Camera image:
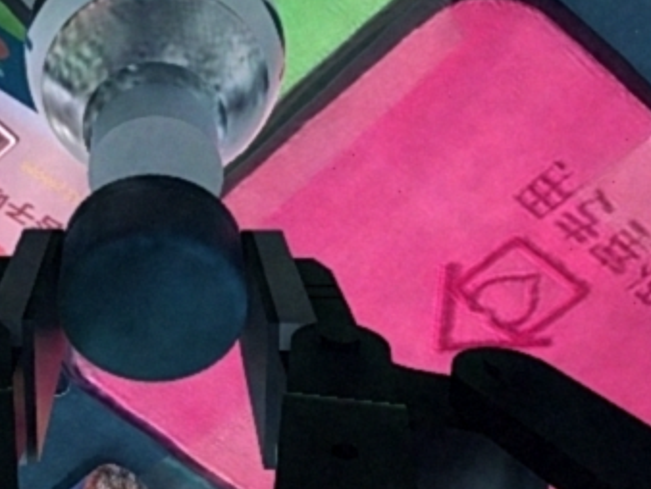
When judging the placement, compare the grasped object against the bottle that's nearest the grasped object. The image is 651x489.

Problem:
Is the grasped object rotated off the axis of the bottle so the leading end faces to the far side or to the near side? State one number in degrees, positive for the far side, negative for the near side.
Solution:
-0.4

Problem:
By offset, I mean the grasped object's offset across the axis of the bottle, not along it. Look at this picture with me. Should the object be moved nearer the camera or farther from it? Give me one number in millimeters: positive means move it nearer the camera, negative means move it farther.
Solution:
+1.6 mm

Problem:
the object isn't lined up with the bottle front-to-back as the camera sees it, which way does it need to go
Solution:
forward, toward the camera

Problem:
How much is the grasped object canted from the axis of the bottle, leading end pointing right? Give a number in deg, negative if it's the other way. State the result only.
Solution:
0.6
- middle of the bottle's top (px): (155, 176)
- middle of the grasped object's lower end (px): (152, 249)
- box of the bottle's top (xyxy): [88, 116, 223, 233]
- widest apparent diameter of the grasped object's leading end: 180 px
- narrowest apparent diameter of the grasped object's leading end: 147 px
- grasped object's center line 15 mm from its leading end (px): (151, 304)
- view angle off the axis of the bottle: 30.7°
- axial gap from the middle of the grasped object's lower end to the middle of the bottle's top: 22.4 mm
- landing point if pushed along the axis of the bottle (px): (152, 183)
